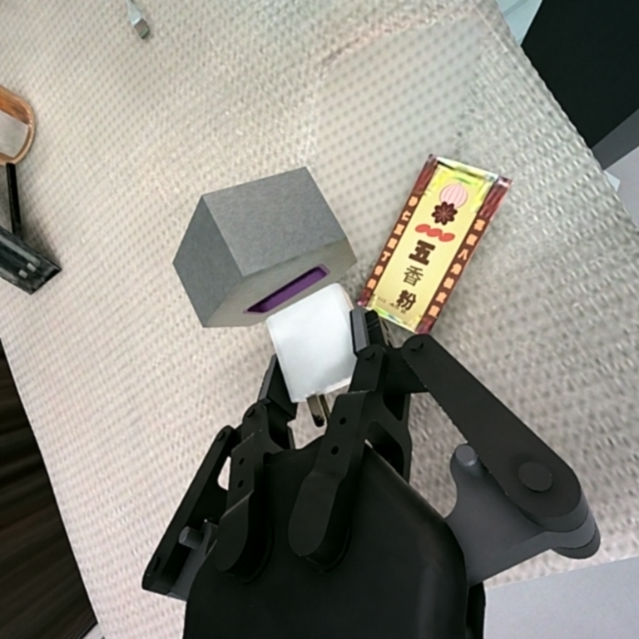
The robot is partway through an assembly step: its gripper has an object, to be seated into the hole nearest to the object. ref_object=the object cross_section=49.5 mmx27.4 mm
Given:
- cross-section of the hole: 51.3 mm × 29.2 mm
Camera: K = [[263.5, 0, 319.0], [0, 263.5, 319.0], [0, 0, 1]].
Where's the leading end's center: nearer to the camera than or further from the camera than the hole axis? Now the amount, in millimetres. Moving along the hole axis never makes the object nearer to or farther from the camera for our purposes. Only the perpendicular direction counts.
Can't tell exactly from this view: probably between 5.0 mm nearer and 5.0 mm further. I'd look again from closer, or from another side.

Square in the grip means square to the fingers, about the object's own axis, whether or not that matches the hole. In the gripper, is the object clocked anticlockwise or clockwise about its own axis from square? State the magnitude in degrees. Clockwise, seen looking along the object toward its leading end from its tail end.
10 degrees clockwise

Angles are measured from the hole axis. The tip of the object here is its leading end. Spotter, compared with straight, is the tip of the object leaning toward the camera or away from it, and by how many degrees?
Away from the camera, 14°

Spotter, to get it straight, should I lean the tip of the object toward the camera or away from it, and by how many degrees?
Toward the camera, 14°

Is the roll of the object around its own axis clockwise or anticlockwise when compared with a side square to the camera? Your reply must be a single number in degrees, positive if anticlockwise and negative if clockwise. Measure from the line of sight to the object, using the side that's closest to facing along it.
14

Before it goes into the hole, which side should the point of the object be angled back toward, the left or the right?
It should be angled back toward the left.
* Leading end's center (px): [307, 307]
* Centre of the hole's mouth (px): [288, 291]
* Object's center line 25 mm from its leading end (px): [322, 343]
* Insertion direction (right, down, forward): [-0.47, -0.87, 0.13]
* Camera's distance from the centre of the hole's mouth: 16.6 cm
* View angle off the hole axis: 74 degrees
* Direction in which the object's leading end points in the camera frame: [-0.34, -0.87, 0.36]
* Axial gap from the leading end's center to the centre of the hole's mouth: 14.3 mm
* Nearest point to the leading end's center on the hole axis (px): [298, 311]
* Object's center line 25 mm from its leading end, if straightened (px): [327, 343]
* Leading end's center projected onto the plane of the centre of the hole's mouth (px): [297, 287]
